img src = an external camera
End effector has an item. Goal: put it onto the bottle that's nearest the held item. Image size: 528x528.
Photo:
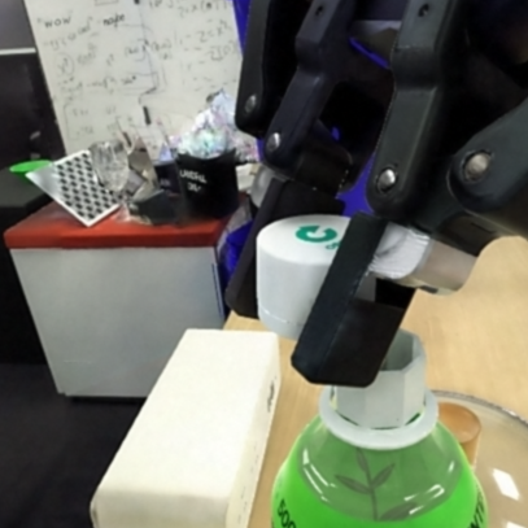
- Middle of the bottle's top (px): (378, 347)
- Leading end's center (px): (317, 311)
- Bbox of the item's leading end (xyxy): [258, 283, 377, 344]
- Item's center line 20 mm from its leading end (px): (319, 237)
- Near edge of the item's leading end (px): (314, 344)
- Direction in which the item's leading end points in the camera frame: [0.00, 0.90, 0.45]
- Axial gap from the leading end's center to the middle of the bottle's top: 12 mm
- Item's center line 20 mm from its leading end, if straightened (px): (314, 237)
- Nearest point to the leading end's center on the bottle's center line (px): (378, 307)
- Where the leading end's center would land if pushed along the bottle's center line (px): (319, 351)
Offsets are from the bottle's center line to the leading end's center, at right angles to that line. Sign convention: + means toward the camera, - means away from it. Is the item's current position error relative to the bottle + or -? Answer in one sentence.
The error is +.
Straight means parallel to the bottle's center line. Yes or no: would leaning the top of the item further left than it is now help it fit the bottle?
yes
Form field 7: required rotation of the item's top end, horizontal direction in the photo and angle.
Left, 3°
